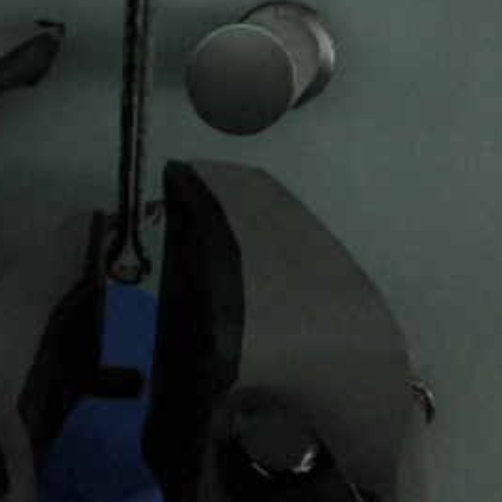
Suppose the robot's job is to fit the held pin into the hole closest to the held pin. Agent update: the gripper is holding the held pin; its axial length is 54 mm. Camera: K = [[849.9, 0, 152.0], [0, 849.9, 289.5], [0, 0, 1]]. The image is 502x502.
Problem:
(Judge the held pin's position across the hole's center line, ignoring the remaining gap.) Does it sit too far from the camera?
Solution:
No.
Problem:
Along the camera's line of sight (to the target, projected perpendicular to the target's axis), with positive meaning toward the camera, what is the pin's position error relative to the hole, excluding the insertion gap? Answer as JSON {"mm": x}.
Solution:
{"mm": 3}
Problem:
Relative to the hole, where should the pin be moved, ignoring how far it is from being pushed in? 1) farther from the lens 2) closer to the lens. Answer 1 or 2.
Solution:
1
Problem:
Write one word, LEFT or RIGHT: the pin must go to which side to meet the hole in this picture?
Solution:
LEFT
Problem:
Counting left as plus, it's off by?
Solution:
-1 mm
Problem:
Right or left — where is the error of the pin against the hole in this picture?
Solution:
Right
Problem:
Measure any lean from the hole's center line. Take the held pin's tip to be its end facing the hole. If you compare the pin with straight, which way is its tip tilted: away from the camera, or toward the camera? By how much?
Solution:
Toward the camera, 12 degrees
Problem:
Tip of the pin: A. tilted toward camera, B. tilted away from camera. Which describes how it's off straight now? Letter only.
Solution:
A
